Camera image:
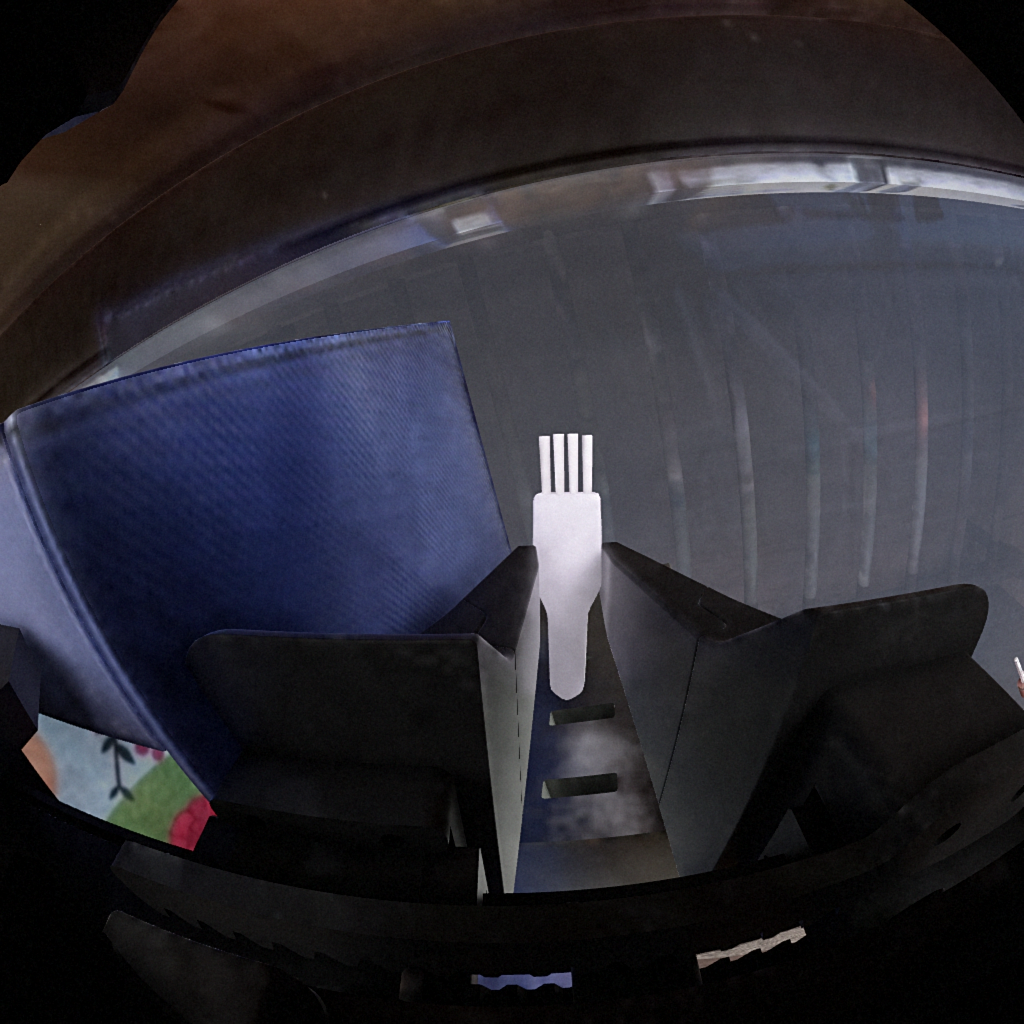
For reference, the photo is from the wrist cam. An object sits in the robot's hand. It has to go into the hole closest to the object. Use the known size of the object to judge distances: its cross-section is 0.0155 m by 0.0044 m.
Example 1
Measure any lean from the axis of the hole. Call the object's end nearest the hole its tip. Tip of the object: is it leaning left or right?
Left.

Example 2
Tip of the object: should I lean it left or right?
Right.

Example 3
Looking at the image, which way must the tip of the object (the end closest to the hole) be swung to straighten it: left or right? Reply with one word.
right

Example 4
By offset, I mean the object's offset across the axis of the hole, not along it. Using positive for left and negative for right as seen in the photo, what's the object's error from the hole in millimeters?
+2.3 mm

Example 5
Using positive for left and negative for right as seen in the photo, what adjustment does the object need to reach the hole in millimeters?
-2.3 mm

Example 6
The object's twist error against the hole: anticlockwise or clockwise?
The twist error is clockwise.

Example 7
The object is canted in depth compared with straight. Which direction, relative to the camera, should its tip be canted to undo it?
Away from the camera

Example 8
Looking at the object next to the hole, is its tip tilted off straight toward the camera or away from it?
Its tip is tilted off toward the camera.

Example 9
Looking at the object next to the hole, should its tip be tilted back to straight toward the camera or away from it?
Its tip should be tilted back away from the camera.

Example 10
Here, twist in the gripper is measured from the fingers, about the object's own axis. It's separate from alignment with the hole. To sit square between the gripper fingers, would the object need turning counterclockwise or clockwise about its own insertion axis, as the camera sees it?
Counterclockwise

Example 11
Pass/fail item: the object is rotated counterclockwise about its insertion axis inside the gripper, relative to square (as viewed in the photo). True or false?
False

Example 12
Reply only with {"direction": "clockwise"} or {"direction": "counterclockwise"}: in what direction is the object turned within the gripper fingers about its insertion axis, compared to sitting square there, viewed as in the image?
{"direction": "clockwise"}
